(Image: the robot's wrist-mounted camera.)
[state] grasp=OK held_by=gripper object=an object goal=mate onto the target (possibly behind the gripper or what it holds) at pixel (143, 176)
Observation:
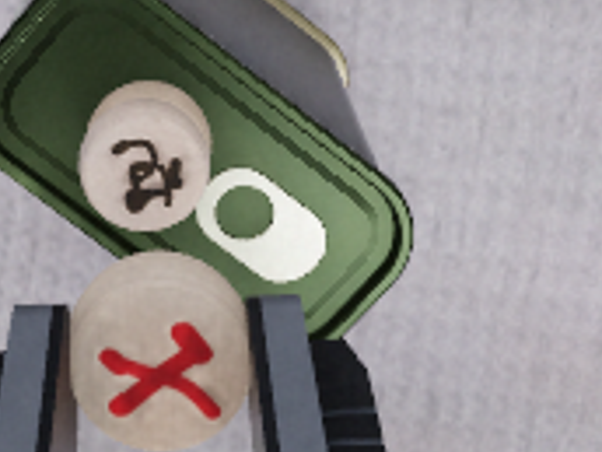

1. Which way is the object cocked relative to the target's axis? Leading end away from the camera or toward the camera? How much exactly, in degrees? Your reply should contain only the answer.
4.2 degrees away
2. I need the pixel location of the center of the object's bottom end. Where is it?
x=160, y=329
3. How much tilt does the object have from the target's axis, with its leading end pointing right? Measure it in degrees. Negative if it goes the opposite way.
0.0
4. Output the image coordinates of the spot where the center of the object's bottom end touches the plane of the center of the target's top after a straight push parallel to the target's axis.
x=161, y=146
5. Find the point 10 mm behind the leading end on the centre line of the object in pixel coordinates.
x=159, y=370
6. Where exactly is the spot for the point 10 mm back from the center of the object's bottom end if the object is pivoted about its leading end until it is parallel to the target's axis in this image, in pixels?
x=159, y=375
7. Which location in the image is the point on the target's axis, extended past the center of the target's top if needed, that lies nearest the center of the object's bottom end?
x=135, y=368
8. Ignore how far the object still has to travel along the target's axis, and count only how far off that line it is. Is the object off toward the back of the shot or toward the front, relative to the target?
Toward the front
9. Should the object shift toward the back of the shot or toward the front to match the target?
Toward the back
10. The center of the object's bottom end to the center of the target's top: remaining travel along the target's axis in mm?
58.1 mm
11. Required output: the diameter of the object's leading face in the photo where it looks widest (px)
175
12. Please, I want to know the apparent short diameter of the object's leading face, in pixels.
163
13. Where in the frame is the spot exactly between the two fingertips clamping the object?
x=159, y=393
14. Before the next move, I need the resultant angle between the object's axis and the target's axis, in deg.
4.2
